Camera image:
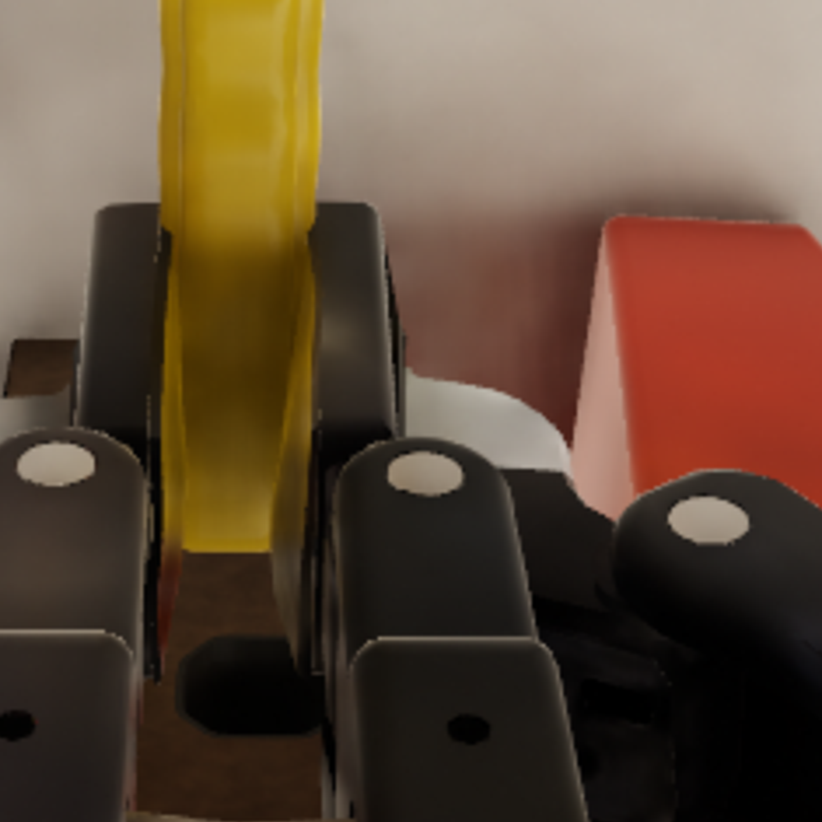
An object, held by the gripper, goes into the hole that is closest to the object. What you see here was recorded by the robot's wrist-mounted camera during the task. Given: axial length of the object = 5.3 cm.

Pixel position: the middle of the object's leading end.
(230, 528)
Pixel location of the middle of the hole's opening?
(260, 685)
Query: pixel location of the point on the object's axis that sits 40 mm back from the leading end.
(238, 93)
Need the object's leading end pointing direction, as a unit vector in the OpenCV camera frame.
[-0.03, 0.96, 0.28]
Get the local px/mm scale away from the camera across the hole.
7.5
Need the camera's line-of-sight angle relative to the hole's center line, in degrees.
50.5°
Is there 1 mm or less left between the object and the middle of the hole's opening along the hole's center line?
no
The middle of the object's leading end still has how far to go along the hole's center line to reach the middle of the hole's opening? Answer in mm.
16.4 mm
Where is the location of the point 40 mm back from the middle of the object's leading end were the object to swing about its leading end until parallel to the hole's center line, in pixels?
(244, 112)
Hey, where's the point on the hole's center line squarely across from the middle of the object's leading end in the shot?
(267, 531)
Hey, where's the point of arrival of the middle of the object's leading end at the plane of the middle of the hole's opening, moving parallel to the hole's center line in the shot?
(225, 682)
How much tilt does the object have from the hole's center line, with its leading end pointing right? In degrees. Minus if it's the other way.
+0.9
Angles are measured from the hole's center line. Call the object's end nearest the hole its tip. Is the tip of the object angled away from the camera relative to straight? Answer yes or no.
no
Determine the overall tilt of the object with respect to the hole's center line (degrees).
5.8°
